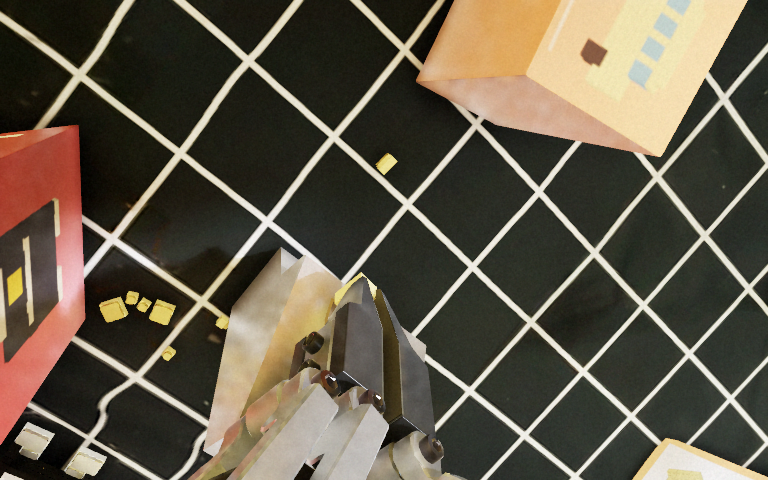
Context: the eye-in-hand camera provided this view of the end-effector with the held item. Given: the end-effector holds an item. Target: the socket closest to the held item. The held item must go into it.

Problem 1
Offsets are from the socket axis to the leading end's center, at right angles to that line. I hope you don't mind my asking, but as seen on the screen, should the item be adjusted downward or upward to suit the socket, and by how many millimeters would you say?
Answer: Downward, 3.4 mm
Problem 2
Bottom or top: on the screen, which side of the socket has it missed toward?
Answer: top
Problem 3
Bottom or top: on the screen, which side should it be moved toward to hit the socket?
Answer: bottom
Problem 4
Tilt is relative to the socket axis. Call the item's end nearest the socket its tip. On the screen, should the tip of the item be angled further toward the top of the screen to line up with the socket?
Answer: Yes
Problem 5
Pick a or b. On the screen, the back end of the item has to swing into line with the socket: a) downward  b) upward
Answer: a
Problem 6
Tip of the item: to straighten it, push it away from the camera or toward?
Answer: Away
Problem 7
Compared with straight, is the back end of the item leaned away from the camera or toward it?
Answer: Away from the camera
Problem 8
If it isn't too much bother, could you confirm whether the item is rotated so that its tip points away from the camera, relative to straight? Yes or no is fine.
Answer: No
